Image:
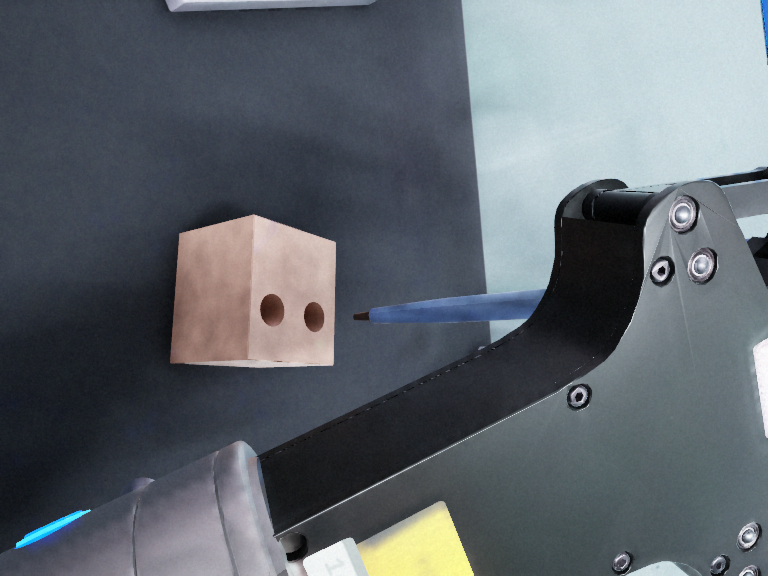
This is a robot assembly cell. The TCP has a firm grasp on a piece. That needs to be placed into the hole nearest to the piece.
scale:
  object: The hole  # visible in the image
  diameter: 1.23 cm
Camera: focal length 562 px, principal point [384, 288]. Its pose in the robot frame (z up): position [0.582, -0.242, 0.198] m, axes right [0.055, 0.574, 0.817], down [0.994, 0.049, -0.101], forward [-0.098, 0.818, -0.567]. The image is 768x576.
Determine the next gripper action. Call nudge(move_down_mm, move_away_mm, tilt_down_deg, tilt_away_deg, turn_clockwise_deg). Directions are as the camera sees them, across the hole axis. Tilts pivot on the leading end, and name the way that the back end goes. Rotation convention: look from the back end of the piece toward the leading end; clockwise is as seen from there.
nudge(-1.6, -2.4, -1, 1, 0)
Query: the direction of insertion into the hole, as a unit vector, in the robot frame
[0.00, 0.00, -1.00]
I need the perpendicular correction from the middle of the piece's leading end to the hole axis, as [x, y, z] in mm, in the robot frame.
[-1.4, -2.5, 0.0]
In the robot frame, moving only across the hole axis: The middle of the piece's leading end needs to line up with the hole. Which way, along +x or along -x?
-x
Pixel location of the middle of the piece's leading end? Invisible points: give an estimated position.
[355, 317]
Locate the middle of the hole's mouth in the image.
[314, 316]
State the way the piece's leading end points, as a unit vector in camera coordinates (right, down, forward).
[-0.81, 0.09, 0.58]
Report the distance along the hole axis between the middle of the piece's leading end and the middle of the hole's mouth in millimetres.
18.9 mm
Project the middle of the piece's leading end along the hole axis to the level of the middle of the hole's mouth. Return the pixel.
[318, 320]
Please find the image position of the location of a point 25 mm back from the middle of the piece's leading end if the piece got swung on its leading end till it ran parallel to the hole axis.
[409, 312]
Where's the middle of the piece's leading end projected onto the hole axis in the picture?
[351, 313]
